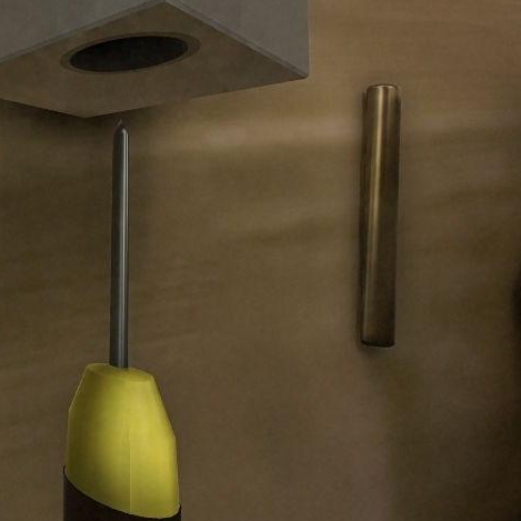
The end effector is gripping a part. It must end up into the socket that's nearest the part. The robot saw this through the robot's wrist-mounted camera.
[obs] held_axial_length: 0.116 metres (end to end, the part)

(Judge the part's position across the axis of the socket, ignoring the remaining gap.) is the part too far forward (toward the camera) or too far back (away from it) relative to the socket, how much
too far forward, 2.3 mm

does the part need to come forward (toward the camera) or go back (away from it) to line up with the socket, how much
back, 2.3 mm

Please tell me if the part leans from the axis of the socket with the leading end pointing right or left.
left

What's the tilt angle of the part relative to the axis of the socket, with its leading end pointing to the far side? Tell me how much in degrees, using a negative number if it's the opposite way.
10

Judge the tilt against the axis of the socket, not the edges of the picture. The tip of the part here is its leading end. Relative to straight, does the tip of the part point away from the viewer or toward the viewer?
away
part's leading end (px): (120, 118)
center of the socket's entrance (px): (125, 56)
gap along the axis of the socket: 8.8 mm
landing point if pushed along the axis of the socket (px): (123, 49)
